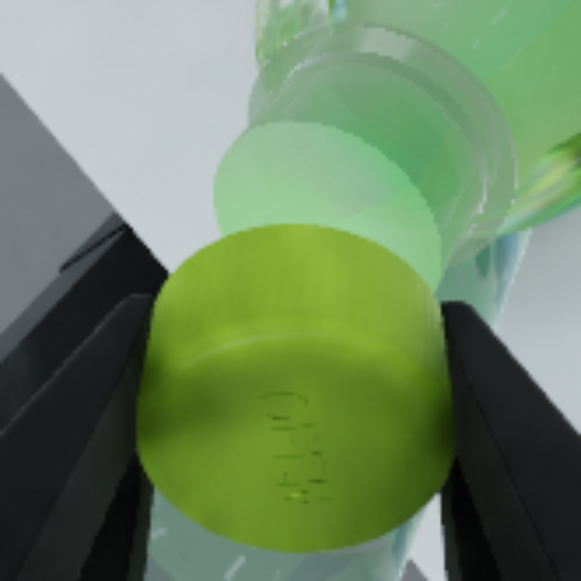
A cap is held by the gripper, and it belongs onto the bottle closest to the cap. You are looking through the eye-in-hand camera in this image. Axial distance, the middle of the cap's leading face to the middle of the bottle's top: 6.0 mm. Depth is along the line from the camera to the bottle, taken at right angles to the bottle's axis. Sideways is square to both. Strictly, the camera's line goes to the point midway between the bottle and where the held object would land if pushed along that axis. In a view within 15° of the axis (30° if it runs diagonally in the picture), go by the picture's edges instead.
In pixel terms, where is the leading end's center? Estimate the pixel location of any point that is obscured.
(297, 341)
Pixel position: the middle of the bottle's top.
(321, 230)
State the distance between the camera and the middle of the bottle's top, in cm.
11.0 cm
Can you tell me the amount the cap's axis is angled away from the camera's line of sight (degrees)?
44.9°
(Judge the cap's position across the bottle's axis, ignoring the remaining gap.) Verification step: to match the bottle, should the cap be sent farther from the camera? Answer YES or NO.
NO
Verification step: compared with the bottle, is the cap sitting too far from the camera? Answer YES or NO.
YES
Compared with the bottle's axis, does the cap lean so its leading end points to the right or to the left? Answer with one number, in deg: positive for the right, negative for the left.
-20.9
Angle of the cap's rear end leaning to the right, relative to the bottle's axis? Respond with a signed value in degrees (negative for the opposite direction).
20.9
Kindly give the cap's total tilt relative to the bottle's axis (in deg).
22.4°
